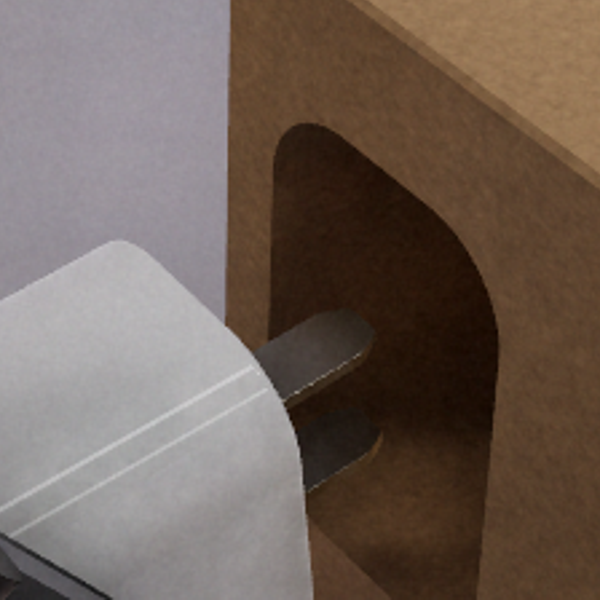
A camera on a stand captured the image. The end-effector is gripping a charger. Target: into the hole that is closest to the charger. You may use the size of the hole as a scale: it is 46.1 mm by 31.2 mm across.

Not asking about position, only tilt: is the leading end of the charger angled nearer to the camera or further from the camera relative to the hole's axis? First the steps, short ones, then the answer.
Leading end at [367, 374]
30 mm back along its center line: [73, 554]
If it were straight, that would be at [68, 518]
The difference has a component of 14.2 px further from the camera
At about 4.73 px/mm, that's 14.2 / 4.73 = 3.0 mm
Its tail end leans asin(3.0 / 30) = 6° that way, so its leading end points nearer to the camera
Final answer: Nearer
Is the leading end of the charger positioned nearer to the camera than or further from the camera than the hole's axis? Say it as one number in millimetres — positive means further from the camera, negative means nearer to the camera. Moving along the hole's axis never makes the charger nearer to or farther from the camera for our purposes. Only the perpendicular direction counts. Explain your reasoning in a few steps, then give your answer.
Leading end at [367, 374], hole at [374, 383]
Gap along the axis ≈ 1.2 mm
Pushed straight in, it lands at [379, 369]
Its miss has a component of 10.5 px nearer to the camera
Scale that way ≈ 5.58 px/mm
Offset = 10.5 / 5.58 = 1.9 mm
Final answer: -1.9
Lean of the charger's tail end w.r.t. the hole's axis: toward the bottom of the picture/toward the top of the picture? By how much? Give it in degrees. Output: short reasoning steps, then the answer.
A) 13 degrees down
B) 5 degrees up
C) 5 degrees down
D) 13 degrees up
Leading end at [367, 374]
30 mm back along its center line: [73, 554]
If it were straight, that would be at [68, 518]
The difference has a component of 34.9 px toward the bottom of the picture
At about 12.47 px/mm, that's 34.9 / 12.47 = 2.8 mm
Its tail end leans asin(2.8 / 30) = 5° that way, so its leading end points toward the top of the picture
Final answer: C
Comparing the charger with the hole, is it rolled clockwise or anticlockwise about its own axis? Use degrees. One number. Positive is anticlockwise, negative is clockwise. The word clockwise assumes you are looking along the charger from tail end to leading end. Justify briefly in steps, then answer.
Across its leading end, its midline runs from [349, 357] to [386, 391]
Matched to the hole, that would run from [349, 358] to [386, 391]
So it's rolled about 2° clockwise
Final answer: -2
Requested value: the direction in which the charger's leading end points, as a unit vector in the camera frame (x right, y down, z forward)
[0.74, -0.43, 0.51]
